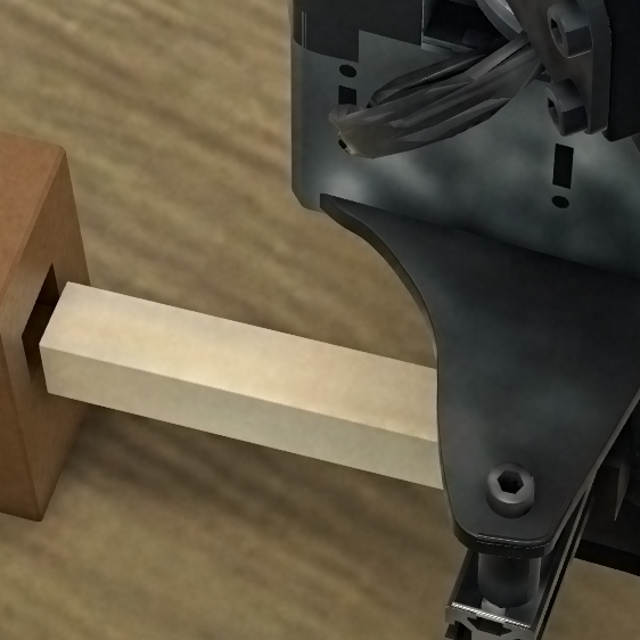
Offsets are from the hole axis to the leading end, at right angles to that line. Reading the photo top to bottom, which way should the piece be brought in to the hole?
Toward the top
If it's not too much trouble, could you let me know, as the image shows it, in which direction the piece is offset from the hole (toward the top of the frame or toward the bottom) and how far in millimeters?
Toward the bottom of the frame, 1.2 mm
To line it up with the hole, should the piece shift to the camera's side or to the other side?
the camera's side
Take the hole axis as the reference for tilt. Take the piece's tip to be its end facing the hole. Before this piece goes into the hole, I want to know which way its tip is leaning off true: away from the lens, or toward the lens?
Away from the lens
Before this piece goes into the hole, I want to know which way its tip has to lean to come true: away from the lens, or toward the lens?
Toward the lens
